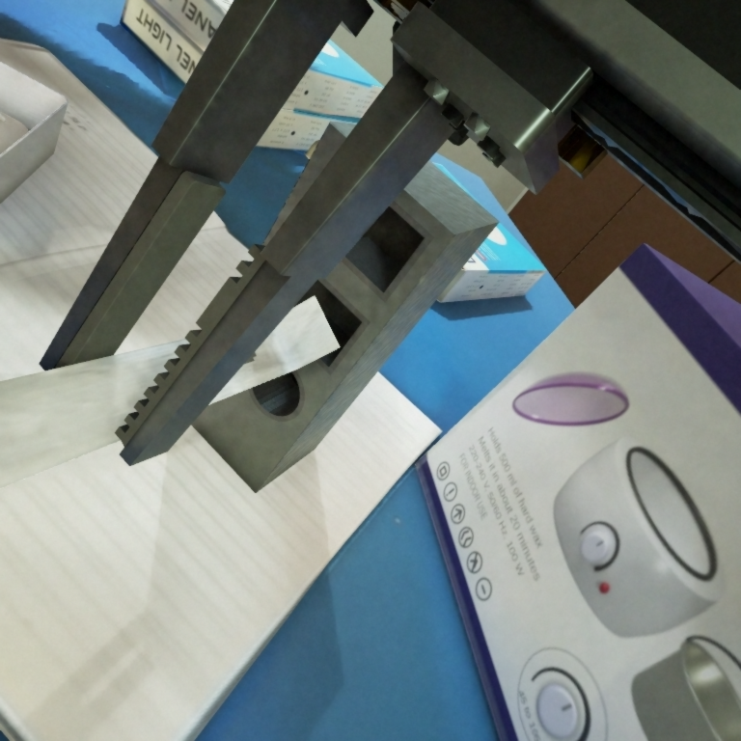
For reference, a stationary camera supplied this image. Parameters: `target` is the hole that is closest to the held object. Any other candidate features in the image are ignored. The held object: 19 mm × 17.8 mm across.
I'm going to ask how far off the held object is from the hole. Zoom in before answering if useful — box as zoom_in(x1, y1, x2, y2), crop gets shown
zoom_in(220, 230, 430, 440)
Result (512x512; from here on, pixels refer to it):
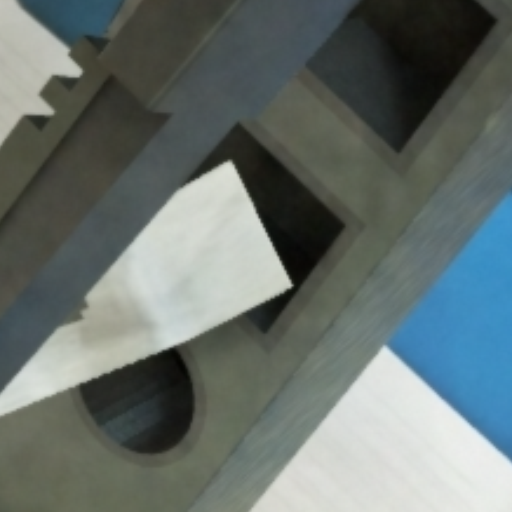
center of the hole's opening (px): (245, 224)
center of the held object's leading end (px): (211, 250)
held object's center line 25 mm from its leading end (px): (111, 281)
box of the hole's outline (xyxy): [153, 109, 346, 334]
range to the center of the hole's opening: 20.0 cm
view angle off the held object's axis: 30.8 degrees
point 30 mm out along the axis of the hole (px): (114, 279)
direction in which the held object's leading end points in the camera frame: [0.39, -0.21, 0.90]
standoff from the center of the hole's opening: 6.6 mm
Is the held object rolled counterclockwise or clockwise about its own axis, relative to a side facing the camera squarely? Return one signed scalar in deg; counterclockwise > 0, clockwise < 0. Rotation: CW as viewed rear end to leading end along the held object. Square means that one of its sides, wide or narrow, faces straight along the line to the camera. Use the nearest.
10.3
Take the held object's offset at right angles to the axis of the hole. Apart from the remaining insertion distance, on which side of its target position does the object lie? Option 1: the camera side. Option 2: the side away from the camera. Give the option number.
2
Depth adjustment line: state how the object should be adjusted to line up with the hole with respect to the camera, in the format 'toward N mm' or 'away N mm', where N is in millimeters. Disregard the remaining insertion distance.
toward 2.3 mm
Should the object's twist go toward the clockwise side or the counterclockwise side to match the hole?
counterclockwise
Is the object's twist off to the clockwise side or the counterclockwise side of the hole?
clockwise
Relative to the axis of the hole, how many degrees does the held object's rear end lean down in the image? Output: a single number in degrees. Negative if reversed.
-3.4
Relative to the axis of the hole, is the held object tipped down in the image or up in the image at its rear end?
up
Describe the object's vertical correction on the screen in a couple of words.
Move it up
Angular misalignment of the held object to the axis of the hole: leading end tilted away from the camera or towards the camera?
away
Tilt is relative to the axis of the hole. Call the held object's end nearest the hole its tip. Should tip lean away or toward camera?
toward
